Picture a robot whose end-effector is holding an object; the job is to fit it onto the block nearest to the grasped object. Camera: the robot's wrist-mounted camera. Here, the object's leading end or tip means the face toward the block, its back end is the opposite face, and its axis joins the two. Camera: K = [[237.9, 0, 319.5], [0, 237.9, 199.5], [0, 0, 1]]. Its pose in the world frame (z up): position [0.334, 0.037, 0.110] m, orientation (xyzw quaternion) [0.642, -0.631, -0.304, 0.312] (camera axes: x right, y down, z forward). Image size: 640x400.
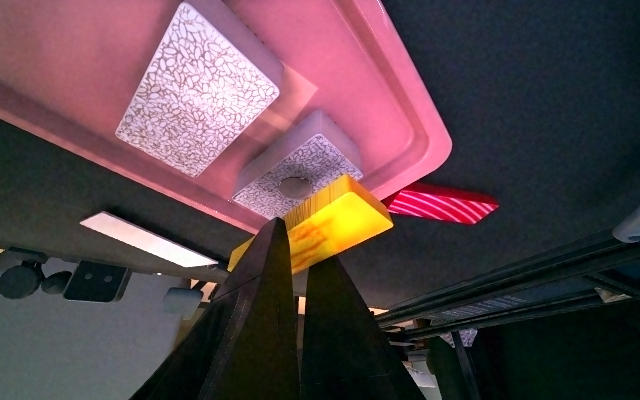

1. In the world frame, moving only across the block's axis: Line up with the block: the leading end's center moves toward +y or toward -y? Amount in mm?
5.0 mm +y
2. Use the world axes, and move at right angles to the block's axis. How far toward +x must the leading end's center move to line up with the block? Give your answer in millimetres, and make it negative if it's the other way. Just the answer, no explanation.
-5.3
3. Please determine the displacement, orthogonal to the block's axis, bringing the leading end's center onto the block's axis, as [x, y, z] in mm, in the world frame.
[-5.3, 5.0, 0.0]
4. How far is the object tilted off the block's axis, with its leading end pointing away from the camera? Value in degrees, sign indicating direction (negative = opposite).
5
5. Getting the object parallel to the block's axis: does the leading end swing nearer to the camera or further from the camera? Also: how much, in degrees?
5 degrees nearer
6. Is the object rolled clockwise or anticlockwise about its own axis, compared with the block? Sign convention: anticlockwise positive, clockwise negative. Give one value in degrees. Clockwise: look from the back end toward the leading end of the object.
3
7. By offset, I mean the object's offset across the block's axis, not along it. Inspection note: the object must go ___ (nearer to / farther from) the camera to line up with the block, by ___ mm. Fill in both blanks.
Farther from, 5.7 mm
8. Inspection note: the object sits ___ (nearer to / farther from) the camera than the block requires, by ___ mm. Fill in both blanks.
Nearer to, 5.7 mm
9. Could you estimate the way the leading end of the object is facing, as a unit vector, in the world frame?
[-0.08, 0.00, -1.00]
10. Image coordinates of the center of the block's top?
(294, 189)
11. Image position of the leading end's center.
(300, 231)
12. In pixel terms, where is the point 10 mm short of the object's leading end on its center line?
(298, 250)
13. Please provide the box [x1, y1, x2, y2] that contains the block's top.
[228, 132, 367, 225]
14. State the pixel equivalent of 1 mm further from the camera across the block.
1.2
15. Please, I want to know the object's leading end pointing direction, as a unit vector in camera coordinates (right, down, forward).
[0.00, -0.73, 0.68]
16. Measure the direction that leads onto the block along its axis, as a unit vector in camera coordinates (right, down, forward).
[0.00, -0.79, 0.62]
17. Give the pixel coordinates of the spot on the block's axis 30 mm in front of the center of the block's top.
(290, 237)
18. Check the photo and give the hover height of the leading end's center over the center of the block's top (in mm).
29.7
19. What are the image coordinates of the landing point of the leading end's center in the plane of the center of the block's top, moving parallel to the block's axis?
(302, 182)
